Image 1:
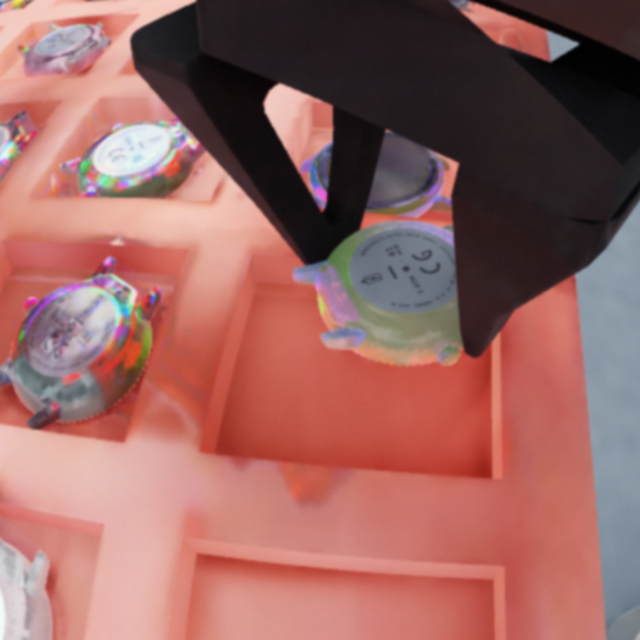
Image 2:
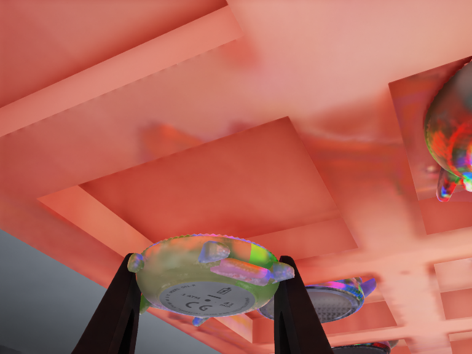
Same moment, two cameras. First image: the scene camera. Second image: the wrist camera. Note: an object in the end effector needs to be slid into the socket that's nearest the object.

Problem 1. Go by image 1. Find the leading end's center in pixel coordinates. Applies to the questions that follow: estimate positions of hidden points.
[404, 298]
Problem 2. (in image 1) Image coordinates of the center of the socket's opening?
[361, 355]
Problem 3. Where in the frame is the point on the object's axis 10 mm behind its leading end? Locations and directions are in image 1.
[406, 271]
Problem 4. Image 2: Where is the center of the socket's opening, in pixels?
[209, 224]
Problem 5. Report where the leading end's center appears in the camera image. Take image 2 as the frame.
[209, 265]
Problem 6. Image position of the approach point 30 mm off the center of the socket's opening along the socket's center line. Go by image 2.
[201, 338]
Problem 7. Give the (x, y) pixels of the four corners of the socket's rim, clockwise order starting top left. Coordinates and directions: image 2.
[34, 198], [289, 114], [359, 247], [165, 284]
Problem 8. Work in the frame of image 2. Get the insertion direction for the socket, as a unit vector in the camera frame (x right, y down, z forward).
[0.02, -0.79, 0.61]
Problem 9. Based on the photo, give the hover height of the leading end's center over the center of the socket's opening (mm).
3.0 mm
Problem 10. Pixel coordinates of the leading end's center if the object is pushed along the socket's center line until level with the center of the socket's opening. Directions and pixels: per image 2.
[209, 256]
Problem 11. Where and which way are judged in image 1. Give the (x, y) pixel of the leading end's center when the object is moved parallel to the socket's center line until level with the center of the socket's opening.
[403, 305]
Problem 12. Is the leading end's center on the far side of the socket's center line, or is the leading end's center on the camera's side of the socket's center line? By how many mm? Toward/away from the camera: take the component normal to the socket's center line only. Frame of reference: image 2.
Far side, 18.6 mm
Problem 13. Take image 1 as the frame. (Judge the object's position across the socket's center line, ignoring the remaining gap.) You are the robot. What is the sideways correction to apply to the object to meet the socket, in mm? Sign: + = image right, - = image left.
-9.7 mm
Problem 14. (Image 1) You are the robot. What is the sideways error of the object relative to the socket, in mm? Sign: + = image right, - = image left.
+9.7 mm
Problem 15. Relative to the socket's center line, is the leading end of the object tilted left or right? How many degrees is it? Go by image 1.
Right, 0.7°
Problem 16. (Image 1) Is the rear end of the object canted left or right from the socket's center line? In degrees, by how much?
Left, 0.7°
